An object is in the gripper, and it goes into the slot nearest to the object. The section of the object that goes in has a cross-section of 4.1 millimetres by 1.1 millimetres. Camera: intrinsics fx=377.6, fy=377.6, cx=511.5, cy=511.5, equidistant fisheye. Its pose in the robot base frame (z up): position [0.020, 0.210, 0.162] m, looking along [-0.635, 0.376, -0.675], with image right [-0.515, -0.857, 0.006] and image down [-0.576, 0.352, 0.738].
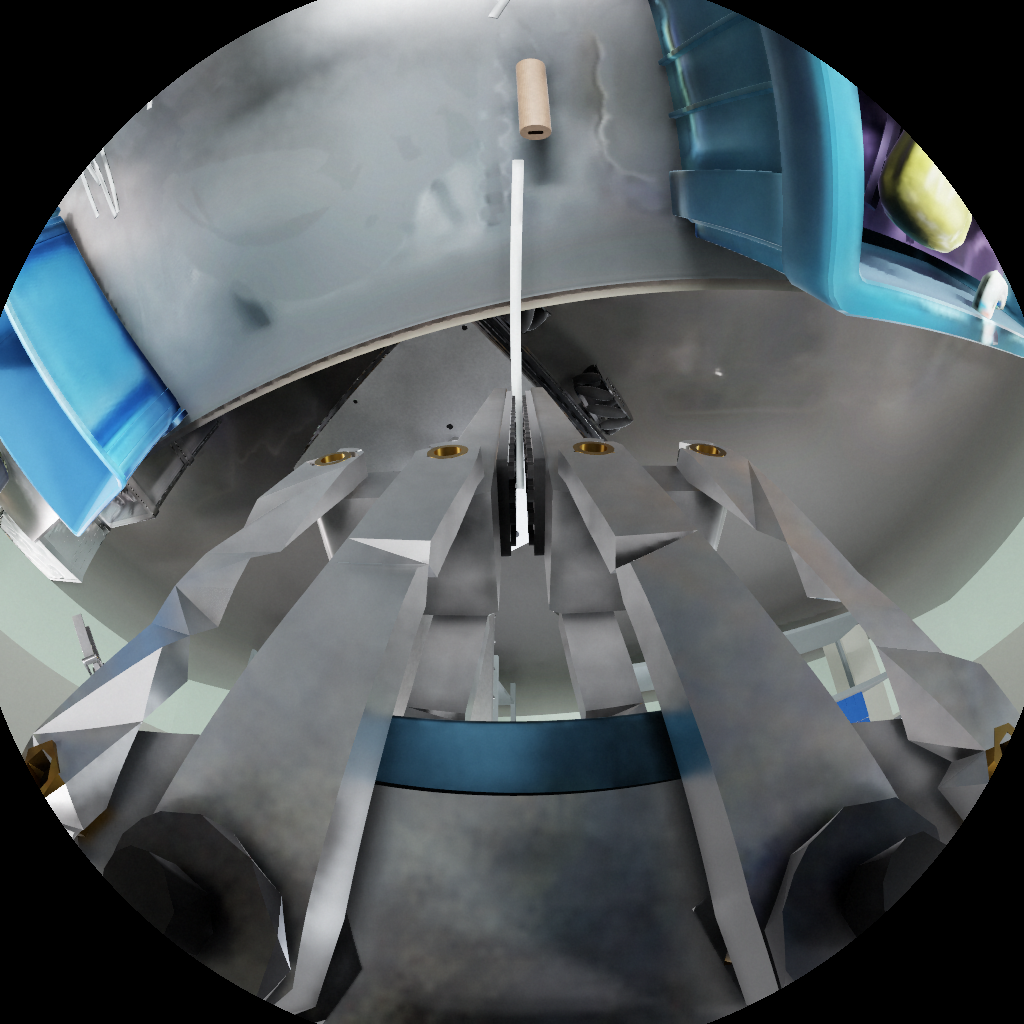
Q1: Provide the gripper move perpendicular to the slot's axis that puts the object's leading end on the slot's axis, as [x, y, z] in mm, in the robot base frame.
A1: [-4.7, -4.4, -4.1]
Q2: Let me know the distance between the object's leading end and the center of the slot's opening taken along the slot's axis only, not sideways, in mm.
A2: 15.0 mm
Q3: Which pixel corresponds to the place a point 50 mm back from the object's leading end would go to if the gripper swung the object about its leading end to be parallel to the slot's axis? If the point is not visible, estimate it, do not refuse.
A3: (523, 305)
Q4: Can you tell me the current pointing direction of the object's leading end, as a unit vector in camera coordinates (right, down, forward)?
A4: [-0.01, -0.79, -0.61]
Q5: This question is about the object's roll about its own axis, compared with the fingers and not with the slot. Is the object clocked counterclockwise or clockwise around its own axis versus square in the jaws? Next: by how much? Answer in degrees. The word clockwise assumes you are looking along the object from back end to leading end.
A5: Can't tell exactly from this view: somewhere between 16 degrees clockwise and 19 degrees counterclockwise. I'd look again from closer, or from another side.
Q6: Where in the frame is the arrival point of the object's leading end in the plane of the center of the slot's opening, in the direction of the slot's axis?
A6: (516, 125)
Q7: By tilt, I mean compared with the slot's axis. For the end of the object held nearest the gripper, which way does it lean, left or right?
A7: left
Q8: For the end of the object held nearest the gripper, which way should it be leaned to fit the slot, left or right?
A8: right
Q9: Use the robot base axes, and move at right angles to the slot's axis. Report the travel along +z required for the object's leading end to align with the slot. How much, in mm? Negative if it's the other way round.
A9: -4.1
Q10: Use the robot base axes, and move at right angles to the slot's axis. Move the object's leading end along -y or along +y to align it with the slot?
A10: -y
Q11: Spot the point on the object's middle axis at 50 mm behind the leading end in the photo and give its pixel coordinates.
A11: (519, 306)
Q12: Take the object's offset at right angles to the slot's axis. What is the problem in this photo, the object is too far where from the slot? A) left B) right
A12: A
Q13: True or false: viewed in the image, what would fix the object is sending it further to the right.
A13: True
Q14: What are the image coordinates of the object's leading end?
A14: (518, 160)
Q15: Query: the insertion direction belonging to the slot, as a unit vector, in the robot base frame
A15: [0.79, -0.44, -0.43]
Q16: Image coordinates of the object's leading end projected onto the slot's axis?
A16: (537, 166)
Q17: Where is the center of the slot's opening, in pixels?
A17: (535, 132)
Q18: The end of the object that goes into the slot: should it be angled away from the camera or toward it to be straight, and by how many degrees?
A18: Away from the camera, 16°
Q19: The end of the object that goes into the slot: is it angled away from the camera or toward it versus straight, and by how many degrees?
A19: Toward the camera, 16°
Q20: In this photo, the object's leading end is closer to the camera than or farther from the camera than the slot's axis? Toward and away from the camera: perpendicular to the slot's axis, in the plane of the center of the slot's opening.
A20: Closer
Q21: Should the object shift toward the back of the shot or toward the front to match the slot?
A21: Toward the back
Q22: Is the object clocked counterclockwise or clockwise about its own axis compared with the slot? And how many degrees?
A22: Can't tell exactly from this view: somewhere between 28 degrees clockwise and 6 degrees counterclockwise. A closer look or another angle would help.
